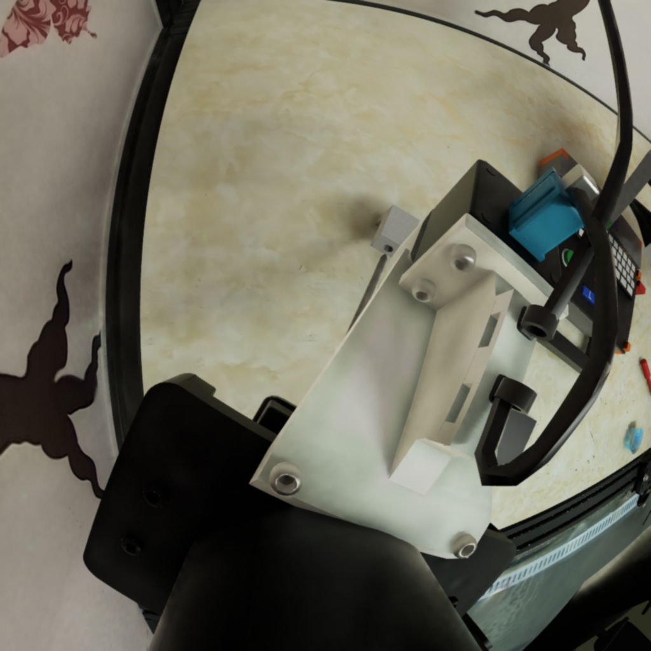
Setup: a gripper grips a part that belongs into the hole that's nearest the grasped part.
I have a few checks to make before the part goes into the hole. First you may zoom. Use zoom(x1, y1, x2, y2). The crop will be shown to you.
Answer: zoom(340, 210, 440, 310)
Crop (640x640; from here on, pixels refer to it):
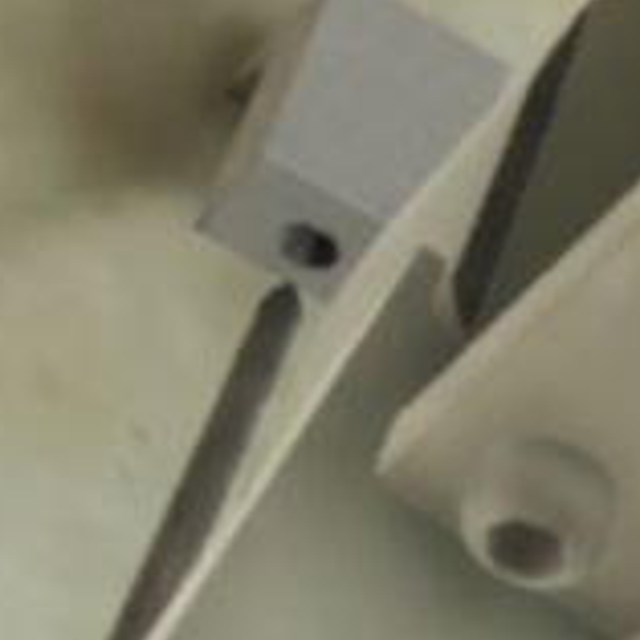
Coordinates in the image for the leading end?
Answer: [290, 288]
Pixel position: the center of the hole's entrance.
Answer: [305, 246]
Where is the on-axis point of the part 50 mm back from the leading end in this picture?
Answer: [167, 568]
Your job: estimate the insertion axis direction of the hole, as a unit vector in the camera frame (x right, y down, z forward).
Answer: [0.39, -0.87, 0.31]
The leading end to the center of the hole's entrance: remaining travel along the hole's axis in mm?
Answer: 5.0 mm
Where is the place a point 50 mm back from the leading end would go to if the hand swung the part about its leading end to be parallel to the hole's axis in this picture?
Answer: [147, 637]
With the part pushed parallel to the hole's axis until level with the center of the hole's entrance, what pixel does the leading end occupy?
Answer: [302, 256]
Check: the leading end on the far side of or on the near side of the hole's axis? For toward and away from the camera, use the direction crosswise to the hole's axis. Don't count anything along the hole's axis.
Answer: Far side
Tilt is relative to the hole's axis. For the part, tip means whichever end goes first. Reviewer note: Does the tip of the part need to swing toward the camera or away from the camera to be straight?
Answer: The tip needs to swing 16° toward the camera.
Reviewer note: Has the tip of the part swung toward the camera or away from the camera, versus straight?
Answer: The tip has swung 16° away from the camera.
